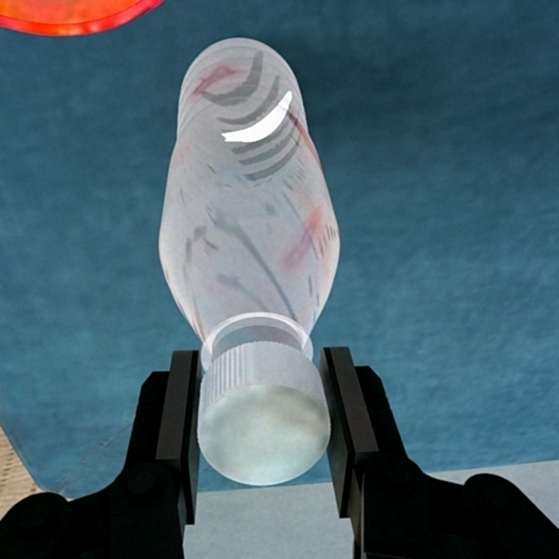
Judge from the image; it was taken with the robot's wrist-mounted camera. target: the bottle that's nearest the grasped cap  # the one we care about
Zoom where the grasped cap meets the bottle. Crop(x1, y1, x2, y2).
crop(160, 290, 370, 500)
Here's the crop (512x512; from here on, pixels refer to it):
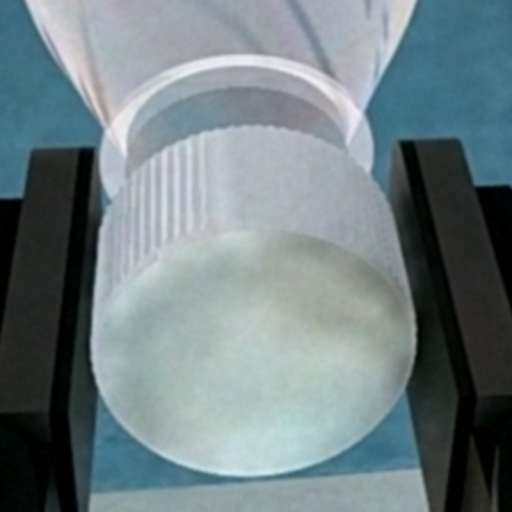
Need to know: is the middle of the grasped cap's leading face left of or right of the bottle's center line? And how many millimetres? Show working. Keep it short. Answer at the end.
Leading end at [248, 250], bottle at [237, 166]
Gap along the axis ≈ 12.6 mm
Pushed straight on, it lands at [242, 165]
Its miss has a component of 4.3 px right
Scale that way ≈ 8.58 px/mm
Offset = 4.3 / 8.58 = 0.5 mm
Answer: Right, 0.5 mm
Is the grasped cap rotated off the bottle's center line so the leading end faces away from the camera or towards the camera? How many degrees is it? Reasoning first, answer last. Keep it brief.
Leading end at [248, 250]
10 mm back along its center line: [252, 309]
If it were straight, that would be at [253, 326]
The difference has a component of 14.4 px towards the camera
At about 5.84 px/mm, that's 14.4 / 5.84 = 2.5 mm
Its rear end leans asin(2.5 / 10) = 14° that way, so its leading end points away from the camera
Answer: Away, 14 degrees
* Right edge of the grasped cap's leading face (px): [396, 239]
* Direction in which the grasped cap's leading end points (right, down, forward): [-0.07, -0.43, 0.90]
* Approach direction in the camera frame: [-0.08, -0.64, 0.77]
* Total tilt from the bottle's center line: 14 degrees
